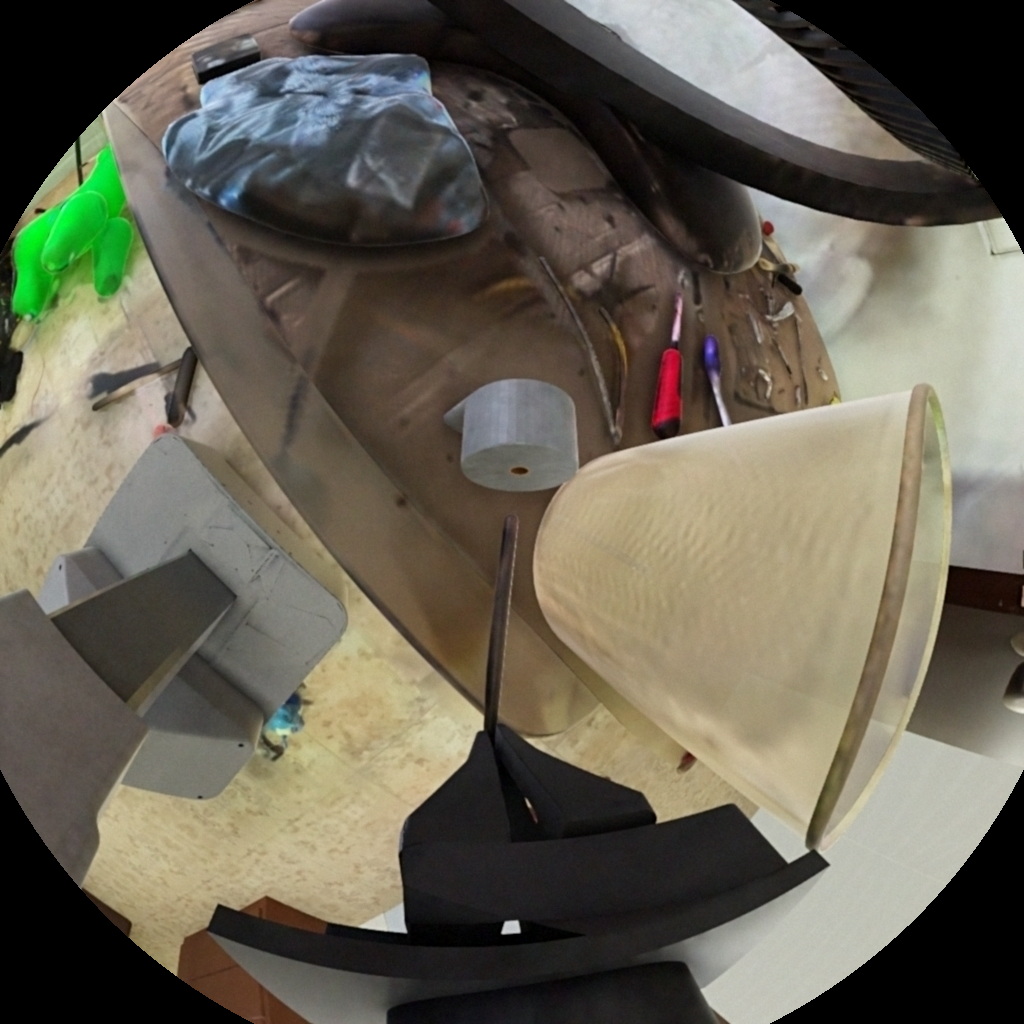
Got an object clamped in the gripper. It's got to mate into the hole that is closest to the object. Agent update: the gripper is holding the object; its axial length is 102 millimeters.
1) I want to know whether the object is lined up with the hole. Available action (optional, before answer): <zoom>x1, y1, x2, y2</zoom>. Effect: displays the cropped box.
<zoom>440, 430, 610, 600</zoom>
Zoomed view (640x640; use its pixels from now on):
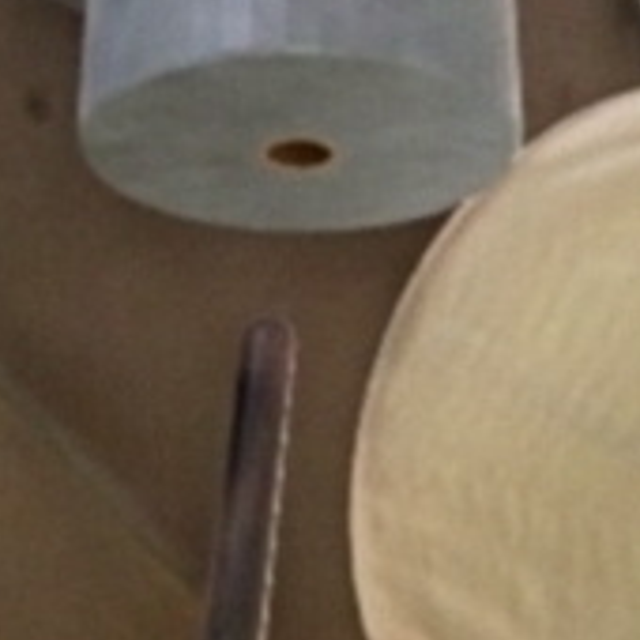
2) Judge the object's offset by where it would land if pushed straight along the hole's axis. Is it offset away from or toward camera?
Away
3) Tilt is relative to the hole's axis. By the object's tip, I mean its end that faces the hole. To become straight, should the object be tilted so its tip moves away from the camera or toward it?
It should be tilted so its tip moves away from the camera.
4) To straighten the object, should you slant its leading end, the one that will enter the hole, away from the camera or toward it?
away
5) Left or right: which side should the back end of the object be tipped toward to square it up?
Right
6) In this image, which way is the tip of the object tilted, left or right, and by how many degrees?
Right, 4.6 degrees
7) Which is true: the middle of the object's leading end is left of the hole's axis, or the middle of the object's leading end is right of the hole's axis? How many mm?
Left, 3 mm
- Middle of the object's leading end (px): (269, 314)
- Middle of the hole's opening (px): (299, 154)
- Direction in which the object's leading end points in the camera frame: [0.09, -0.99, 0.06]
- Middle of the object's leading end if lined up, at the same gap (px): (298, 309)
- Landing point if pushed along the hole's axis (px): (272, 160)
